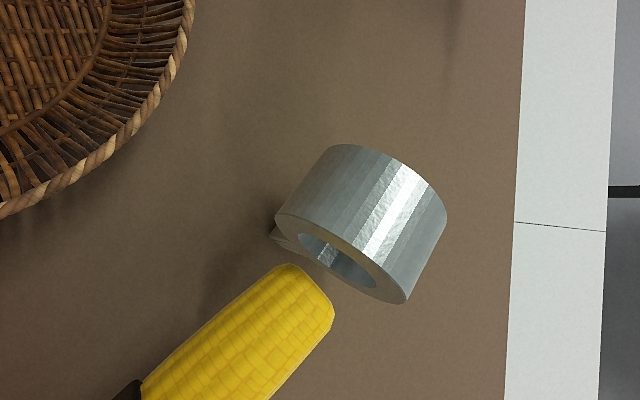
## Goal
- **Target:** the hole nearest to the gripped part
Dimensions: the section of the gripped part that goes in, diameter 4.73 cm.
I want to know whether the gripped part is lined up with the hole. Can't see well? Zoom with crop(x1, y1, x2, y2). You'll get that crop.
crop(210, 120, 490, 400)
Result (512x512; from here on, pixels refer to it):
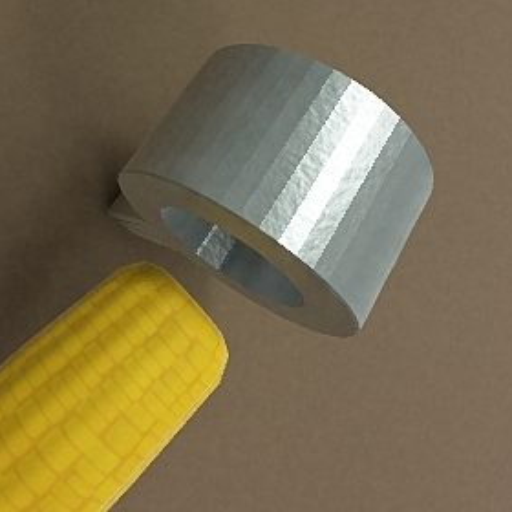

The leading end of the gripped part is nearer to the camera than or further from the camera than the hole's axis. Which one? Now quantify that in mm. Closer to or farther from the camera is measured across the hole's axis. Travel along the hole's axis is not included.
Can't tell exactly from this view: somewhere between 1 mm further and 12 mm further. I'd look again from closer, or from another side.

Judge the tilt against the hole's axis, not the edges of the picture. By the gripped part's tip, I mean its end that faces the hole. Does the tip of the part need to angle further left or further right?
Further left

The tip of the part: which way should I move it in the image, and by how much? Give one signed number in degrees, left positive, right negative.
13°

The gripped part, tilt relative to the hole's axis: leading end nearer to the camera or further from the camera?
nearer
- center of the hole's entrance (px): (229, 258)
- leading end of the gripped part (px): (192, 300)
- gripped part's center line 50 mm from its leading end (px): (63, 424)
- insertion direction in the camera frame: [0.55, -0.76, 0.34]
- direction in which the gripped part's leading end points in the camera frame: [0.73, -0.63, 0.25]
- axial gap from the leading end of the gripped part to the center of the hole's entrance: 16 mm
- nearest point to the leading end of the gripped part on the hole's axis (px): (200, 303)
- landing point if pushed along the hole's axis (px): (221, 256)
